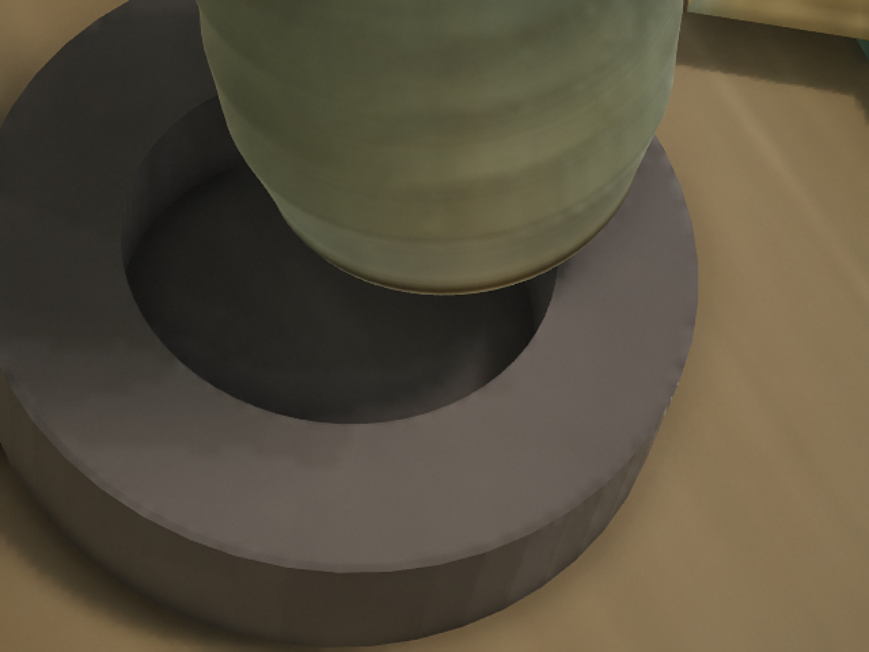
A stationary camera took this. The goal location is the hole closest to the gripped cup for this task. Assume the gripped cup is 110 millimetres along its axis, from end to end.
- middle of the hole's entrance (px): x=341, y=239
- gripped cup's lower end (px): x=453, y=155
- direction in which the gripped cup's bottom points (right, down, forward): [0.07, 0.55, 0.83]
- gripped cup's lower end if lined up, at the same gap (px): x=347, y=205
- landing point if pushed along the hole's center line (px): x=445, y=189

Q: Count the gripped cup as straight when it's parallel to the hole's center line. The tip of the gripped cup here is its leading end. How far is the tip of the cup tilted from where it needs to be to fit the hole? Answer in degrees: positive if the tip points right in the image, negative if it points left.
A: +11°

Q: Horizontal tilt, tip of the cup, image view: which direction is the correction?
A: Left

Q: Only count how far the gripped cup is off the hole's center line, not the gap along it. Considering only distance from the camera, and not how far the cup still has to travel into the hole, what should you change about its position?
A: Move it closer to the camera

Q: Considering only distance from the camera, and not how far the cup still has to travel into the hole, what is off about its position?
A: It is too far from the camera
